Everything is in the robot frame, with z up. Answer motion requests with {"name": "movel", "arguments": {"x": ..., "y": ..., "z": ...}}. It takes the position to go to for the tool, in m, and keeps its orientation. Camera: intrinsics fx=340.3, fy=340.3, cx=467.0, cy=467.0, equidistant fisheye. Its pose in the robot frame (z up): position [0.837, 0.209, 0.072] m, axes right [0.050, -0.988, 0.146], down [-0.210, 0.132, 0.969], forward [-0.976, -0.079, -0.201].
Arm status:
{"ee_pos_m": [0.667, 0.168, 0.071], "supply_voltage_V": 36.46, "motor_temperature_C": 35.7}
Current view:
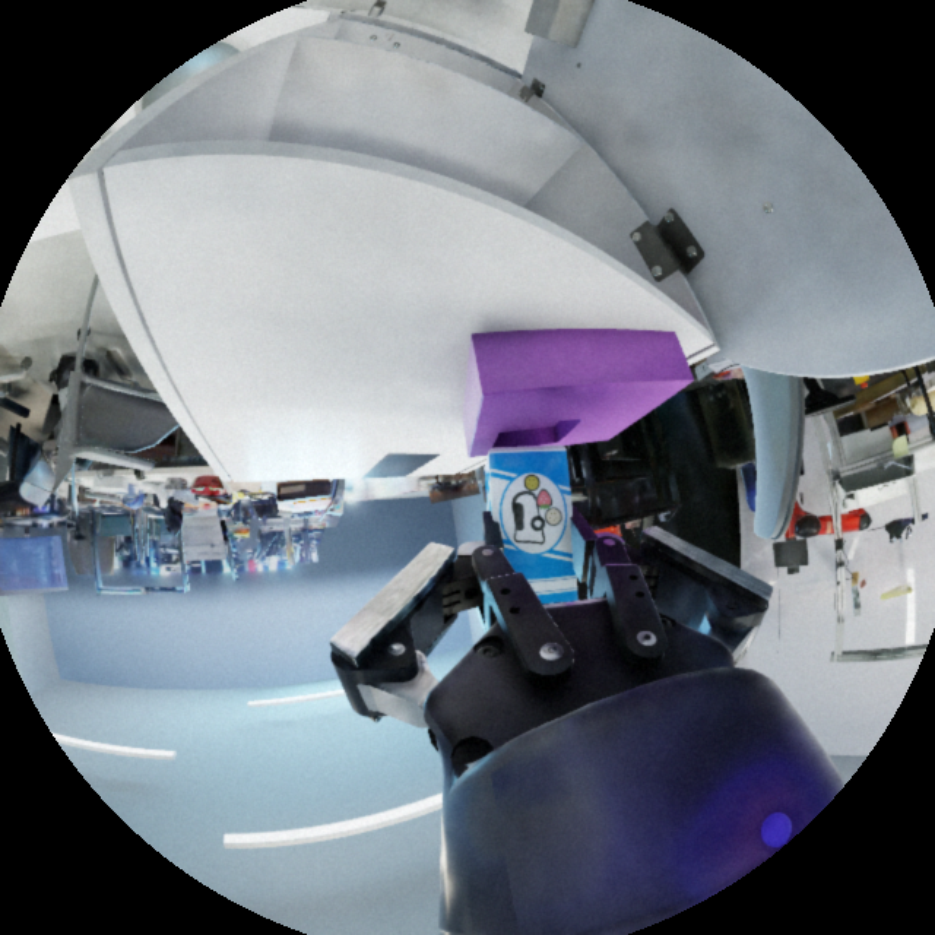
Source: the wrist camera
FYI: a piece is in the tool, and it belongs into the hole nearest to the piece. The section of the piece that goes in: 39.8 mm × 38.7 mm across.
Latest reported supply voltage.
36.46 V
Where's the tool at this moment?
[0.667, 0.168, 0.071]
